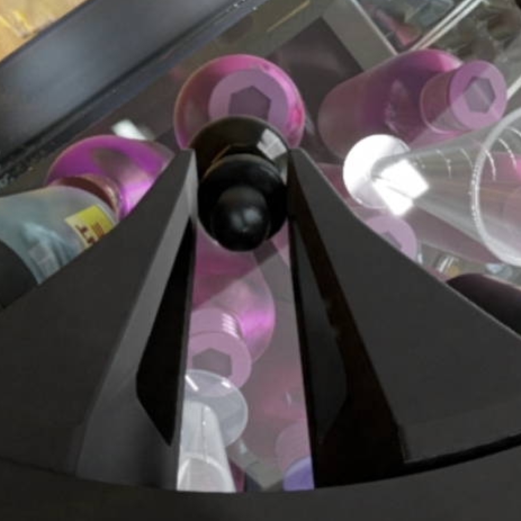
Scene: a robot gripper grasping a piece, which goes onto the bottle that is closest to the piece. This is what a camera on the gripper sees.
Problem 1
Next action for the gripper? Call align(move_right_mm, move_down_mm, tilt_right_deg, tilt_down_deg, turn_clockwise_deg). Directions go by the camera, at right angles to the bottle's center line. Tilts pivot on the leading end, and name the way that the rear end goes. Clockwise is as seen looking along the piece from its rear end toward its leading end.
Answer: align(0.4, -4.9, 4, -6, 0)
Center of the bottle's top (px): (243, 176)
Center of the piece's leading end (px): (242, 195)
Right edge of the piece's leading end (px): (286, 195)
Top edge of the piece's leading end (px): (242, 153)
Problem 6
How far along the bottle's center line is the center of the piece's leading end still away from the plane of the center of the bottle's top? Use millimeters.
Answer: Unclear from nearly end-on: probably 0 to 5 mm. A side view would help.
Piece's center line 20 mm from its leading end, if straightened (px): (247, 204)
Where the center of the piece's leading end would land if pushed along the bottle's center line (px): (242, 194)
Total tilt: 7 deg
